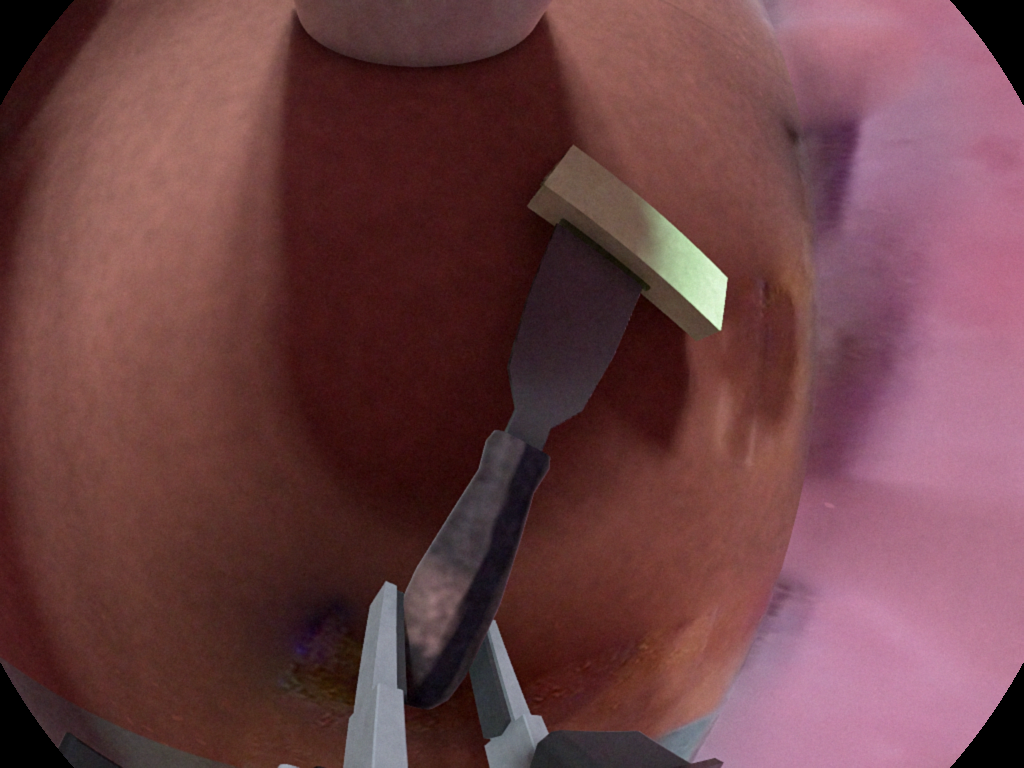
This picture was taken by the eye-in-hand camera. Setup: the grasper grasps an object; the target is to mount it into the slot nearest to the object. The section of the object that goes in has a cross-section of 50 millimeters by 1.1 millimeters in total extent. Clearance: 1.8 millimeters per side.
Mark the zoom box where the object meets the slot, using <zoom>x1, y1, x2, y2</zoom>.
<zoom>380, 10, 990, 620</zoom>
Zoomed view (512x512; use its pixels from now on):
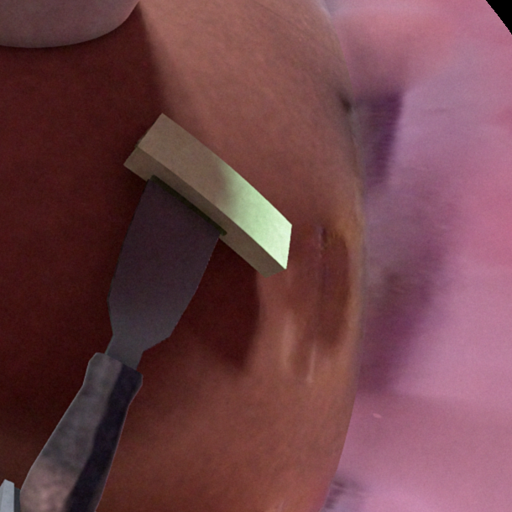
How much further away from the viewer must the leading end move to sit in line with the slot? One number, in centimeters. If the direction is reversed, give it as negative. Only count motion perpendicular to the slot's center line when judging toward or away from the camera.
0.29
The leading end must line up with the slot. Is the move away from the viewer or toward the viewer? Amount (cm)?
away, 0.29 cm
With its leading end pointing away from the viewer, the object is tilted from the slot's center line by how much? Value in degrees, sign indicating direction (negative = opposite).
-5
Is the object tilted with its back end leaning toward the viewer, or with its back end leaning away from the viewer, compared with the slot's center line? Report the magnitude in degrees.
away, 5°
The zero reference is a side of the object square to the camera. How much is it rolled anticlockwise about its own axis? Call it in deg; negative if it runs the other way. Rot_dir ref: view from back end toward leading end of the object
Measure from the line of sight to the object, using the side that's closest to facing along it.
-22
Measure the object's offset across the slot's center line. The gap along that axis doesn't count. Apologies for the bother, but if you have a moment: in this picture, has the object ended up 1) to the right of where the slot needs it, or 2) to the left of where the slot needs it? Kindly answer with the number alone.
2
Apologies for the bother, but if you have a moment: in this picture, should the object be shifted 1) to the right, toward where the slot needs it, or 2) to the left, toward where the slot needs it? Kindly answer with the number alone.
1
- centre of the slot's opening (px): x=190, y=205
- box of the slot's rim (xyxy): [148, 173, 228, 236]
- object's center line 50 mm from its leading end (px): x=154, y=283
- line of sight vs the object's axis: 49°
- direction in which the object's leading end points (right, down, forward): [0.40, -0.86, 0.33]
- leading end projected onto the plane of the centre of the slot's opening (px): x=188, y=200
